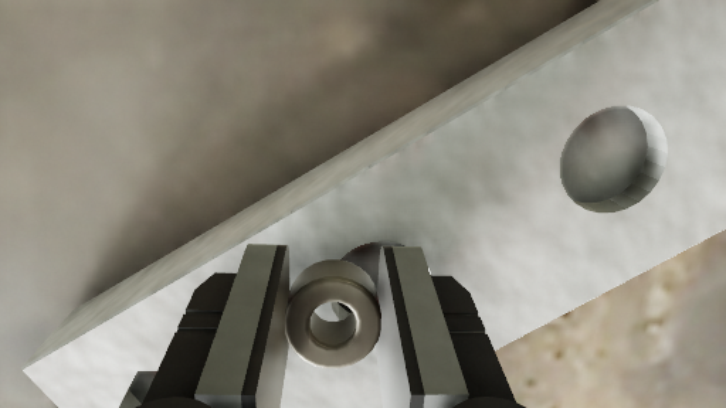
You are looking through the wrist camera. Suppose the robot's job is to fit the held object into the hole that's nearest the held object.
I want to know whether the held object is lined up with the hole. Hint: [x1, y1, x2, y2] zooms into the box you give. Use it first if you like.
[110, 68, 450, 408]
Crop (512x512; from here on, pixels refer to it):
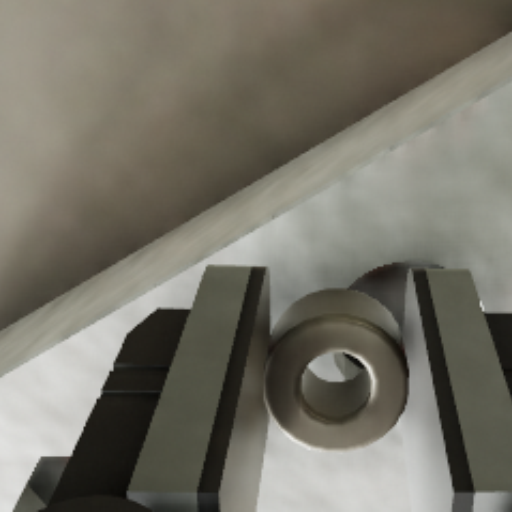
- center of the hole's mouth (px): (408, 334)
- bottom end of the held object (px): (336, 350)
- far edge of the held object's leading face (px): (344, 412)
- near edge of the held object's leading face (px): (327, 286)
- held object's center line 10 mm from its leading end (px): (336, 384)
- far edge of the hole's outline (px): (415, 403)
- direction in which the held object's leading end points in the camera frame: [-0.05, -0.21, 0.98]
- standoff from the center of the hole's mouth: 2 mm
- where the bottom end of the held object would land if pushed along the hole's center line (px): (336, 342)
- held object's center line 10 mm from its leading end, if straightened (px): (337, 392)
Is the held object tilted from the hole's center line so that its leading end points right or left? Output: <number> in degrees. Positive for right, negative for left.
0
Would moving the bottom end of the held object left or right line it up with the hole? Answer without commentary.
right
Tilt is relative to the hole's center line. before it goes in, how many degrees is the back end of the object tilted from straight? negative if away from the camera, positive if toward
+6°
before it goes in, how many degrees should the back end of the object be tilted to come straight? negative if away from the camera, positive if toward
-6°
